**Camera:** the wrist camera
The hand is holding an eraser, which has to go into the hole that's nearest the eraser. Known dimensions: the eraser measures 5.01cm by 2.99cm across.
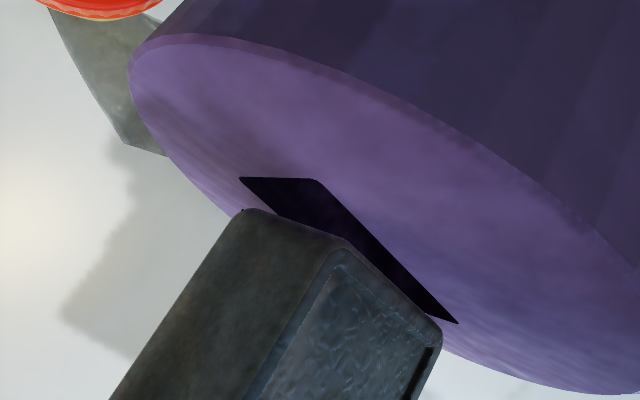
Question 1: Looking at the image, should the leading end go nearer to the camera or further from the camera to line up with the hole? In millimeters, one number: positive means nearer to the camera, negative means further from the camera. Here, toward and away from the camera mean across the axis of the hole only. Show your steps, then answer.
Leading end at x=352, y=269, hole at x=348, y=251
Gap along the axis ≈ 2.4 mm
Pushed straight in, it lands at x=357, y=260
Its miss has a component of 2.9 px further from the camera
Scale that way ≈ 1.16 px/mm
Offset = 2.9 / 1.16 = 2.5 mm
=> 2.5
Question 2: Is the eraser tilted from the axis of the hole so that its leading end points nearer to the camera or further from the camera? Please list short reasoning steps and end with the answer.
If it were straight, the eraser would be seen about 77° from end-on
It's seen about 81° from end-on
Its rear end leans 81 - 77 = 4° further from the camera, so its leading end points nearer to the camera
=> nearer
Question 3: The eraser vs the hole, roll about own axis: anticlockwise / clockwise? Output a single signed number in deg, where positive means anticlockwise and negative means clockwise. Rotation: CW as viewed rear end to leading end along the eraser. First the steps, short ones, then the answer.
Across its leading end, its midline runs from x=310, y=251 to x=405, y=291
Matched to the hole, that would run from x=315, y=255 to x=399, y=286
So it's rolled about 8° clockwise
=> -8
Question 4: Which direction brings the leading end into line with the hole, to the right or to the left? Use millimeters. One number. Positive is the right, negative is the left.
-2.7
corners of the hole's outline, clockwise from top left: x=234, y=176, x=317, y=178, x=462, y=326, x=366, y=293
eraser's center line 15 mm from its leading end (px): x=317, y=329
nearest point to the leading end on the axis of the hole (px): x=343, y=260
